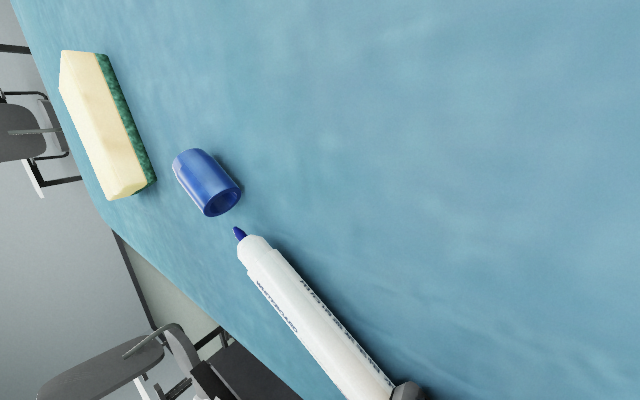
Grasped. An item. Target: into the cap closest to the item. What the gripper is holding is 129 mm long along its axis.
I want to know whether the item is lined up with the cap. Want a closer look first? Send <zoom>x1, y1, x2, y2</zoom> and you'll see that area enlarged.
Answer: <zoom>170, 170, 290, 290</zoom>
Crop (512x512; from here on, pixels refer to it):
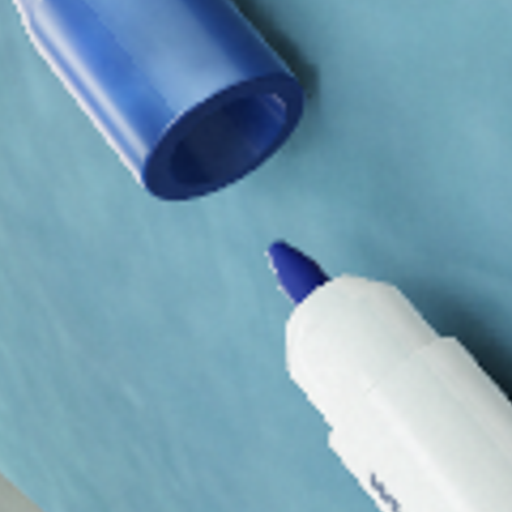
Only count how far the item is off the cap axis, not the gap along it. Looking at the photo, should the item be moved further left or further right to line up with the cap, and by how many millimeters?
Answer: Further right, 3 mm
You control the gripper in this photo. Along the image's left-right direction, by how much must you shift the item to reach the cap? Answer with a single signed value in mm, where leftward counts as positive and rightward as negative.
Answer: -3 mm
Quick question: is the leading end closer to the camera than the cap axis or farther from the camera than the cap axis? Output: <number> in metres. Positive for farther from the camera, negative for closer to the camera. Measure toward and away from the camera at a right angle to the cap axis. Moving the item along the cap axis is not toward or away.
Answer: +0.002
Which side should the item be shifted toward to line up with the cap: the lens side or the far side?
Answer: the lens side
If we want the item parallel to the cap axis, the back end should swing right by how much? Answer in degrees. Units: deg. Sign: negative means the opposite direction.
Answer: -1
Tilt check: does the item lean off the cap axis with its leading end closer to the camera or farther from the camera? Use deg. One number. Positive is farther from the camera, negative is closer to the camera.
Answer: 0
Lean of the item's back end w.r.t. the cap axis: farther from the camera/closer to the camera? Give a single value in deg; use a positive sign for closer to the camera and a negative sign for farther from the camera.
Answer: 0
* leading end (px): (275, 246)
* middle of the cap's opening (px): (229, 140)
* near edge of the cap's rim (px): (209, 114)
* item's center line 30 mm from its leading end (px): (457, 465)
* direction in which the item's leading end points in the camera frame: [-0.68, -0.69, 0.25]
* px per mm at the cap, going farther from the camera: 4.5
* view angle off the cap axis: 62°
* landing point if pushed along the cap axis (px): (210, 164)
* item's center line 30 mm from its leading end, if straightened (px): (452, 469)
